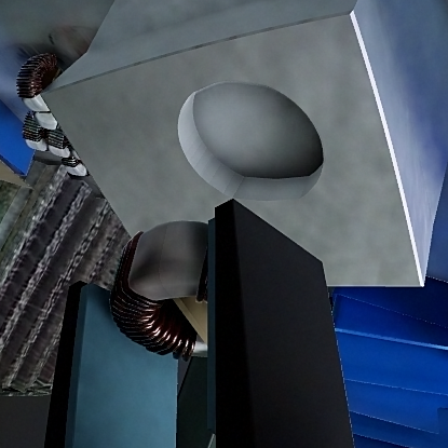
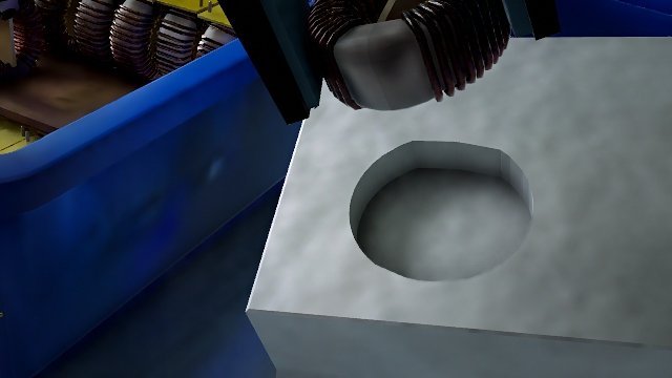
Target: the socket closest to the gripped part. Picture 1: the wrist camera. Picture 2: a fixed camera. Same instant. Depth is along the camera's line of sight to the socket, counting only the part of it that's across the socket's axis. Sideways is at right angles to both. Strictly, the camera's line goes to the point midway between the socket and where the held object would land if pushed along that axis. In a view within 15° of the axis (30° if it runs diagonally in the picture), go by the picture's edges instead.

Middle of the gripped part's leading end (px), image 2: (421, 62)
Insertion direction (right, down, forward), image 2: [0.19, 0.61, 0.77]
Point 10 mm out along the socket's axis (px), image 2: (434, 176)
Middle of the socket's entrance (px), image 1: (248, 147)
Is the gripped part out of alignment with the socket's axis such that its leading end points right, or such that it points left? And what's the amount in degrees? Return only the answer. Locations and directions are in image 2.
11° right
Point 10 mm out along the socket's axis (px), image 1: (235, 169)
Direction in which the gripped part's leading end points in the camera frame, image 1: [0.10, -0.79, 0.61]
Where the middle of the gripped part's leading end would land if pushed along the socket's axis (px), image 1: (257, 162)
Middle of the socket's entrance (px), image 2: (439, 204)
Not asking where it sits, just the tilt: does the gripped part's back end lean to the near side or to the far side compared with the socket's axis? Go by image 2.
Far side
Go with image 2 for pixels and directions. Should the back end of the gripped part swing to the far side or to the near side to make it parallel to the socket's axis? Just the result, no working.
Near side
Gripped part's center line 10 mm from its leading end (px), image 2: (404, 18)
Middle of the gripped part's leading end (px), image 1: (202, 264)
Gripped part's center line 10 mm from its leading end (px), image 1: (197, 301)
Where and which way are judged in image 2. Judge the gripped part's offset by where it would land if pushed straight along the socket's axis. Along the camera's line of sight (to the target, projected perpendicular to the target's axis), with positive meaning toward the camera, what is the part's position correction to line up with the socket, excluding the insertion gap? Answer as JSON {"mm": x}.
{"mm": 5.3}
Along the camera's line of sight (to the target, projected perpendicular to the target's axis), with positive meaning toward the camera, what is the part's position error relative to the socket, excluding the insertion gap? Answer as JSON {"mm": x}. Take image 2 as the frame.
{"mm": -5.3}
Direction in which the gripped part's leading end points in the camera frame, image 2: [0.37, 0.72, 0.59]
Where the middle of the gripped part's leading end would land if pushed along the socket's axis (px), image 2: (439, 185)
